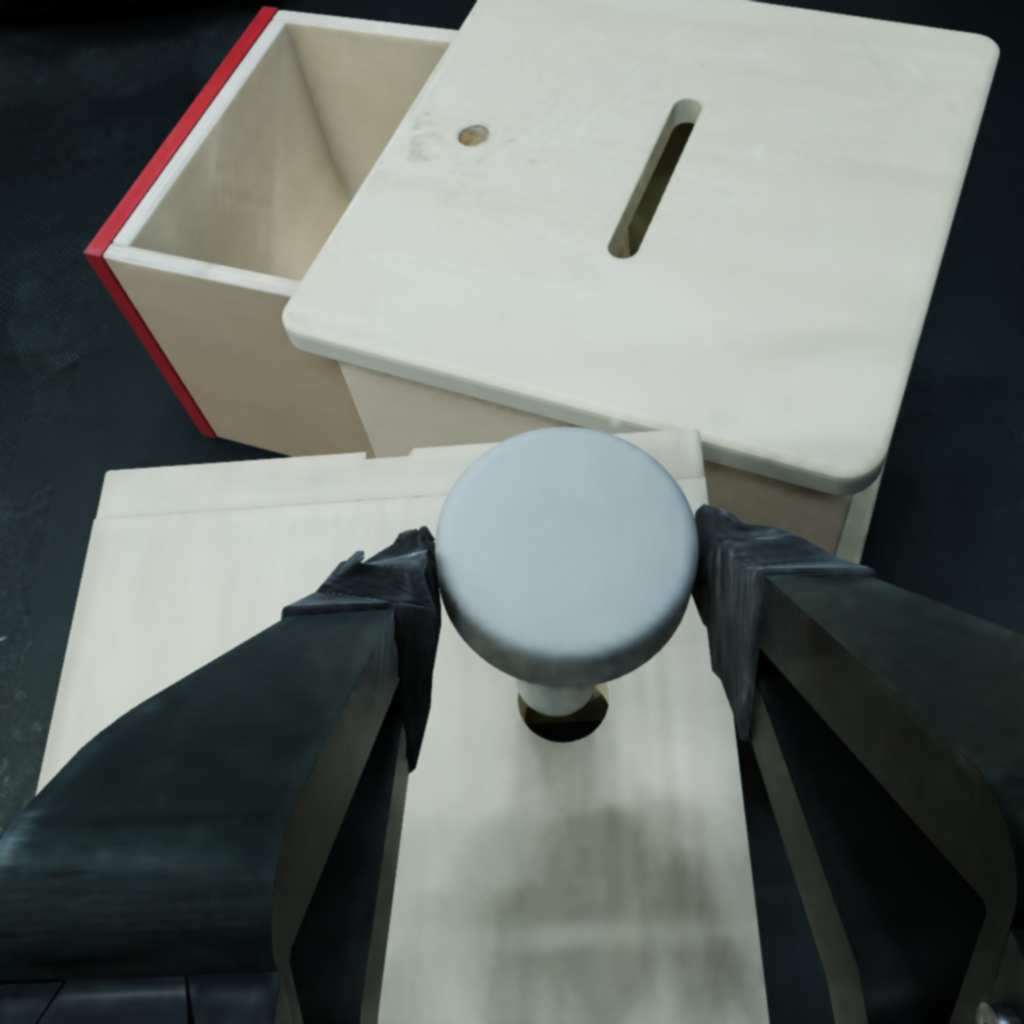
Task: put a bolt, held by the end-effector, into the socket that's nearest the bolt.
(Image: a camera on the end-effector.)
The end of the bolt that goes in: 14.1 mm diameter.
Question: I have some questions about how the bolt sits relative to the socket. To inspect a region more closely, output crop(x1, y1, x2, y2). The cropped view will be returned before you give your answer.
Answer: crop(430, 480, 730, 780)
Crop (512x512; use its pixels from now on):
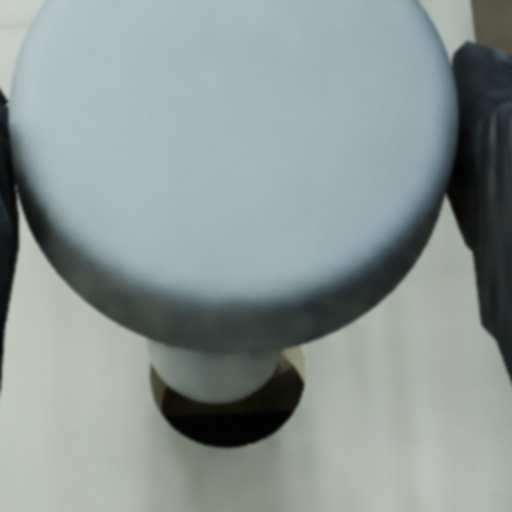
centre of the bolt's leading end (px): (214, 338)
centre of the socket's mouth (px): (227, 371)
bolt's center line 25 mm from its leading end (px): (222, 246)
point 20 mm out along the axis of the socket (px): (212, 297)
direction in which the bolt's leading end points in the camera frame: [0.01, 0.46, 0.89]
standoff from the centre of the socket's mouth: 10.3 mm
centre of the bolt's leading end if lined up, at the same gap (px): (220, 334)
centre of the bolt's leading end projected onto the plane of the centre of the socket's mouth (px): (222, 375)

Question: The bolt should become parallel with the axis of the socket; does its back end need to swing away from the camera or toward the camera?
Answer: away

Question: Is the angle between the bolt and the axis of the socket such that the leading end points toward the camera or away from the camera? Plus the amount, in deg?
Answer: 4° away

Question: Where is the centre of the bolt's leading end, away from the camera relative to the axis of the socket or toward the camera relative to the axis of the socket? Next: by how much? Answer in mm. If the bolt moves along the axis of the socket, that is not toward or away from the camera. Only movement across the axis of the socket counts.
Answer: 0.2 mm toward

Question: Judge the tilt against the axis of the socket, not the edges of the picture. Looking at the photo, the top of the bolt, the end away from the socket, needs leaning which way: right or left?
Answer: left

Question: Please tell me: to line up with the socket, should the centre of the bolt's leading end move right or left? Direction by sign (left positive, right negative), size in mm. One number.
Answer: -0.6
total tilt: 7°
